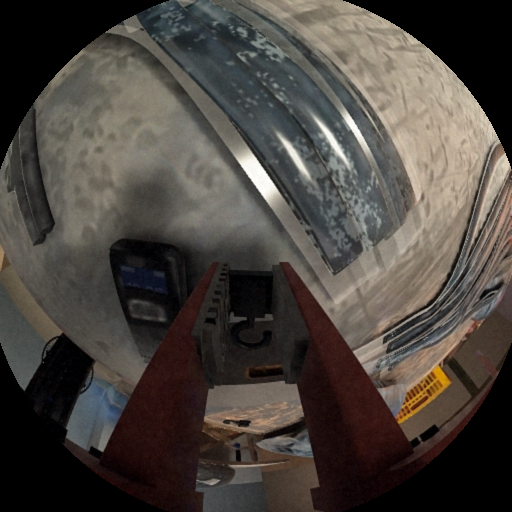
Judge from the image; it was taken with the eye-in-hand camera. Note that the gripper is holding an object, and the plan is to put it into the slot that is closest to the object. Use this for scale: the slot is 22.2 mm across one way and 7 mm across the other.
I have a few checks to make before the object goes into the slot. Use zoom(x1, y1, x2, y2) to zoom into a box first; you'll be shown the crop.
zoom(160, 240, 330, 410)
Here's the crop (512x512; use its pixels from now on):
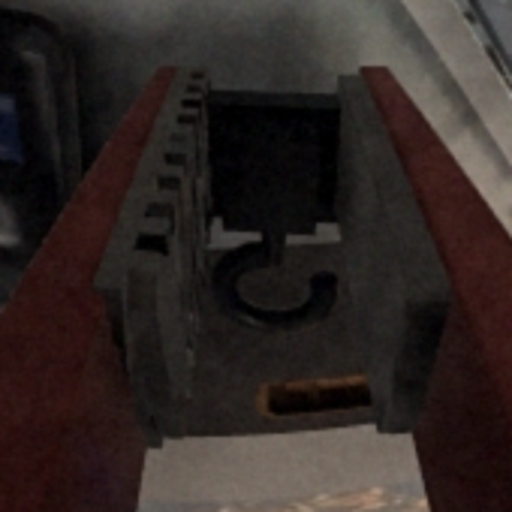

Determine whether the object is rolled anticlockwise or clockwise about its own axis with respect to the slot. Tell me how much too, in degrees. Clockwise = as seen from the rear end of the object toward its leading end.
9° clockwise

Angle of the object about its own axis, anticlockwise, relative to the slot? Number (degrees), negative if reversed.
-9

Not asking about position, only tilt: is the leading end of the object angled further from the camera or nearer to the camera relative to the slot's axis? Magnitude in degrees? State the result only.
2° nearer

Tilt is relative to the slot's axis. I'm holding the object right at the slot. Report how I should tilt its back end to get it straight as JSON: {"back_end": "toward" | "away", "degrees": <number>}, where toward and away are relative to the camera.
{"back_end": "toward", "degrees": 2}

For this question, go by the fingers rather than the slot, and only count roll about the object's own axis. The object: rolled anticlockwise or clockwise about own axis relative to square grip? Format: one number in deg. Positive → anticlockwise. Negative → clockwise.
-6

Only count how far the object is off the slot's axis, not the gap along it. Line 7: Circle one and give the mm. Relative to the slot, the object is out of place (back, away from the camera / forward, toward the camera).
Back, away from the camera, 2.7 mm

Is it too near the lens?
No

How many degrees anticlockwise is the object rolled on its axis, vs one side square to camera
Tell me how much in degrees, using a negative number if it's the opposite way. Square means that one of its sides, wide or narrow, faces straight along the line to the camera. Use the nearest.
-5

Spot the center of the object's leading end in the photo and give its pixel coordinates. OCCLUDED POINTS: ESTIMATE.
[274, 330]

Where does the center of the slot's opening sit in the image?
[323, 395]

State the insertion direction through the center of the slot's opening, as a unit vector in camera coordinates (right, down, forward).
[-0.01, 0.92, 0.40]

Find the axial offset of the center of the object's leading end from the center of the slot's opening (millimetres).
16.5

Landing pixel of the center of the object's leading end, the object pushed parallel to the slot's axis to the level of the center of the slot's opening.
[274, 381]
